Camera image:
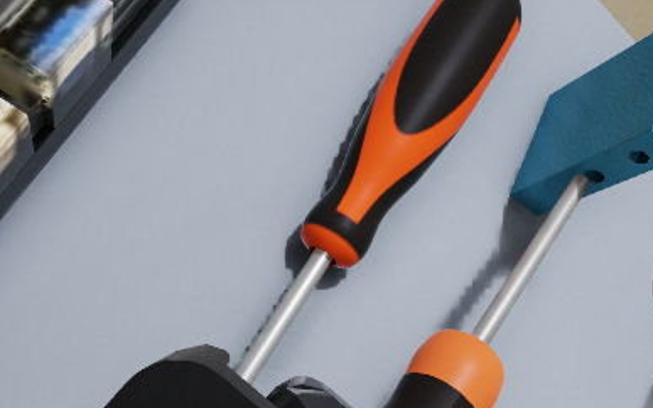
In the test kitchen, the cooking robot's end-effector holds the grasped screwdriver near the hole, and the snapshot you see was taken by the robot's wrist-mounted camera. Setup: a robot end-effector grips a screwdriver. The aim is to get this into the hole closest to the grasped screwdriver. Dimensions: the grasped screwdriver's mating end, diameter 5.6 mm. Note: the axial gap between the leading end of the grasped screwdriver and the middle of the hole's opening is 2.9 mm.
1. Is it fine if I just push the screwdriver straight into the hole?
No. Swing the screwdriver's back end 9 deg right and 14 deg away from the camera, pivoting on its leading end. Move the screwdriver 3 mm right. Then slide it straight in.
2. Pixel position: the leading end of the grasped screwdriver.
x=581, y=181
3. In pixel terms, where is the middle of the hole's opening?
x=594, y=176
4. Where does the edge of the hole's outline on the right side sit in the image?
x=604, y=179
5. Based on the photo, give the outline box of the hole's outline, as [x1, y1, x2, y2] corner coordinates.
[583, 169, 604, 183]
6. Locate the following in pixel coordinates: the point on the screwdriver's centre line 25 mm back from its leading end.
x=548, y=232
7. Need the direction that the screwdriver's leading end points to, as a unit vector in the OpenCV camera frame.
[0.49, -0.70, 0.52]
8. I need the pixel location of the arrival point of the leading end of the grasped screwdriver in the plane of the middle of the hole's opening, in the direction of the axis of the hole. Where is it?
x=584, y=173
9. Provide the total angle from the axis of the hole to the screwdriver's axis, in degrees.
16
